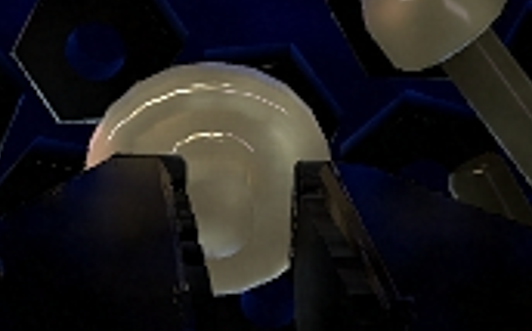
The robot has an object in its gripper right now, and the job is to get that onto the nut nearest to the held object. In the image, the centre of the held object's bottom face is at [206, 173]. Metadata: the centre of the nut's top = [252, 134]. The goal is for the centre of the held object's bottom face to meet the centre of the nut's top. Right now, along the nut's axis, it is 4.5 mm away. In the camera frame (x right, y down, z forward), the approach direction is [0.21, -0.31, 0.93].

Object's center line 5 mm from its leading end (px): [213, 221]
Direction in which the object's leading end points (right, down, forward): [0.06, -0.46, 0.89]
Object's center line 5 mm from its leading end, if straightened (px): [197, 206]
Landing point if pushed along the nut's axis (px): [214, 146]
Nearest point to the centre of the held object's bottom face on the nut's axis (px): [245, 161]
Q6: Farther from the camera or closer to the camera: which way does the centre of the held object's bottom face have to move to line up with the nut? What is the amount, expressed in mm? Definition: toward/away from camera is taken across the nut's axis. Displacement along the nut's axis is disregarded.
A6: Closer, 1.1 mm
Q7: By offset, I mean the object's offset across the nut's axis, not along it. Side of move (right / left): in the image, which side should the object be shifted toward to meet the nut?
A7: Right
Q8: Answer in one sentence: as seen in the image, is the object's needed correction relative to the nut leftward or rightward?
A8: Its needed correction is rightward.
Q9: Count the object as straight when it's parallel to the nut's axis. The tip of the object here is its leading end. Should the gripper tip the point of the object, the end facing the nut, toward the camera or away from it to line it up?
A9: Away from it
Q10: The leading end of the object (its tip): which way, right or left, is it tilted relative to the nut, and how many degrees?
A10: Left, 10°
